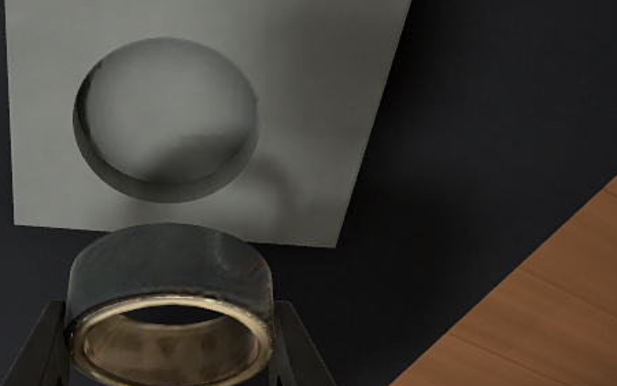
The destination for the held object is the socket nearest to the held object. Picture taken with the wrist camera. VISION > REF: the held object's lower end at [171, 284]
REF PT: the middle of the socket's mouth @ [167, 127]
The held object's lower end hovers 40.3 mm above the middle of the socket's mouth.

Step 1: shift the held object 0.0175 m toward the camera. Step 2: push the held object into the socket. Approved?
Not yet. Tilt the held object's tail end 15 degrees toward the camera, pivoting on its leading end. Then make that move, and push it straight in.

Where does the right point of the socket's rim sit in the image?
[261, 125]

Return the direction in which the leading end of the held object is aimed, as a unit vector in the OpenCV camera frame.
[-0.01, -0.81, 0.58]

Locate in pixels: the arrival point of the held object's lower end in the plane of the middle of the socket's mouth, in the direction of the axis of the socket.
[169, 185]

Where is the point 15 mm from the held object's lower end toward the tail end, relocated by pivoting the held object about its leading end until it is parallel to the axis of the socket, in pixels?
[172, 332]

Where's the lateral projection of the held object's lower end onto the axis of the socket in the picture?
[169, 222]

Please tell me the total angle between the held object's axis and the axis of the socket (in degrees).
15 degrees
